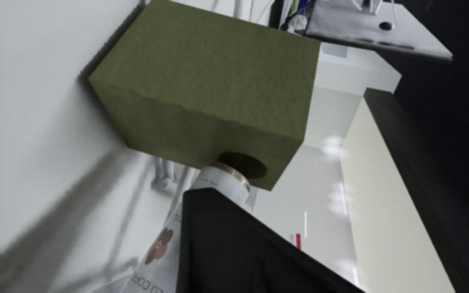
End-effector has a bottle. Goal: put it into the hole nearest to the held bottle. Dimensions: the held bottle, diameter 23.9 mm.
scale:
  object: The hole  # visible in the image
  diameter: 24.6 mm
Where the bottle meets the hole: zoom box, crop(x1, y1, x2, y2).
crop(140, 93, 340, 293)
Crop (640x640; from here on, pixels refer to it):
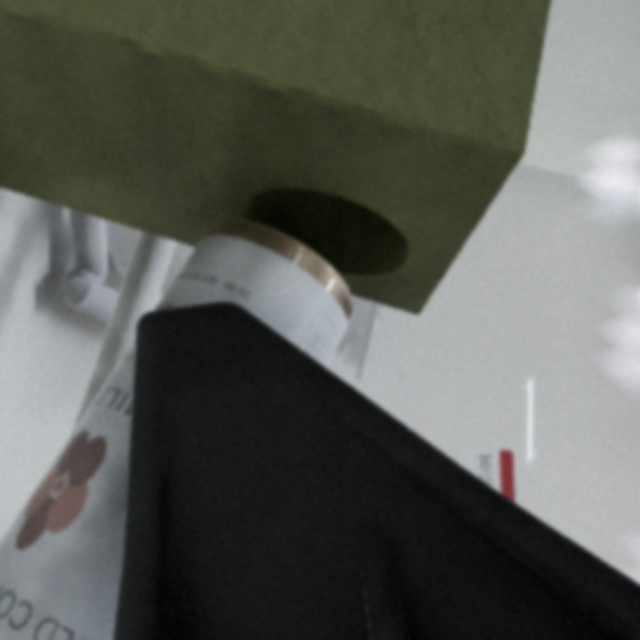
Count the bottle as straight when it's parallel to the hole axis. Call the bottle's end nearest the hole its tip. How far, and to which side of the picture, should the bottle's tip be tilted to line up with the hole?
12° to the left
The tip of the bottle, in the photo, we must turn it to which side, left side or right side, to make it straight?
left
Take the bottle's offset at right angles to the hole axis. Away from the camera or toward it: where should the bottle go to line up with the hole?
Toward it
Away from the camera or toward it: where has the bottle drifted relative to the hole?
Away from it
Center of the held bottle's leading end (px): (283,266)
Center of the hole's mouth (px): (325,234)
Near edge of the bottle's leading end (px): (293,232)
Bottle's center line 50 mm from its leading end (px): (73,620)
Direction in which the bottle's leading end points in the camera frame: [0.46, -0.74, 0.49]
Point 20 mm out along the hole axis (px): (286,364)
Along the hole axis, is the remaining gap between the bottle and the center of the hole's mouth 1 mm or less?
No
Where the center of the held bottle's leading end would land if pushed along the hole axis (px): (295,229)
